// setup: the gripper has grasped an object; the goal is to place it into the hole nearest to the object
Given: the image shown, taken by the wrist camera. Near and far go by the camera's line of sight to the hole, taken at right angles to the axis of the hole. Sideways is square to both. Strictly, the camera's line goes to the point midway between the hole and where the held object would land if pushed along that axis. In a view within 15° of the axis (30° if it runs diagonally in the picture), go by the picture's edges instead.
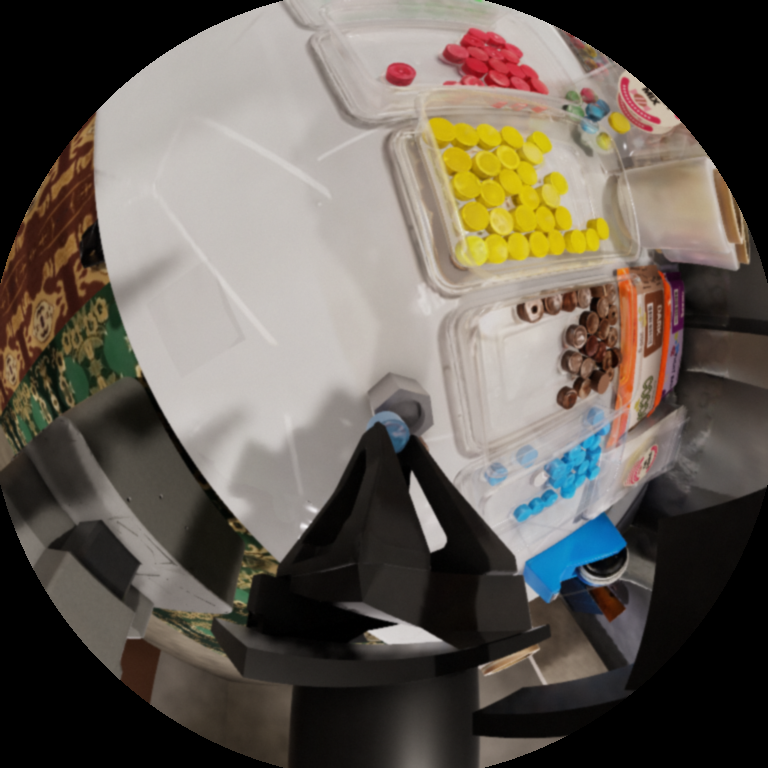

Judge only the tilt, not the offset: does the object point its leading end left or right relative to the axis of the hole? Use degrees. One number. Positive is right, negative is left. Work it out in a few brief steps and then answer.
Leading end at (384, 428)
10 mm back along its center line: (389, 436)
If it were straight, that would be at (388, 437)
The difference has a component of 1.8 px right
At about 2.09 px/mm, that's 1.8 / 2.09 = 0.9 mm
Its back end leans asin(0.9 / 10) = 5° that way, so its leading end points left
Final answer: -5

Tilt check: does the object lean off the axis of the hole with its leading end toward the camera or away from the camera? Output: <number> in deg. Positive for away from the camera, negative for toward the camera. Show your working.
Leading end at (384, 428)
10 mm back along its center line: (389, 436)
If it were straight, that would be at (388, 437)
The difference has a component of 0.1 px toward the camera
At about 1.76 px/mm, that's 0.1 / 1.76 = 0.1 mm
Its back end leans asin(0.1 / 10) = 1° that way, so its leading end points away from the camera
Final answer: 1

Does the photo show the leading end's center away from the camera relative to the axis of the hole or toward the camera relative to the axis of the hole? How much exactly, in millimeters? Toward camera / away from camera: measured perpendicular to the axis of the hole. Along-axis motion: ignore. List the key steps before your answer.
Leading end at (384, 428), hole at (405, 418)
Gap along the axis ≈ 10.1 mm
Pushed straight in, it lands at (381, 419)
Its miss has a component of 9.0 px toward the camera
Scale that way ≈ 1.59 px/mm
Offset = 9.0 / 1.59 = 5.7 mm
Final answer: Toward, 5.7 mm
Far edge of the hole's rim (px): (412, 434)
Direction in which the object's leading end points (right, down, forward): [-0.25, -0.28, 0.93]
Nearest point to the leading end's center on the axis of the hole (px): (409, 426)
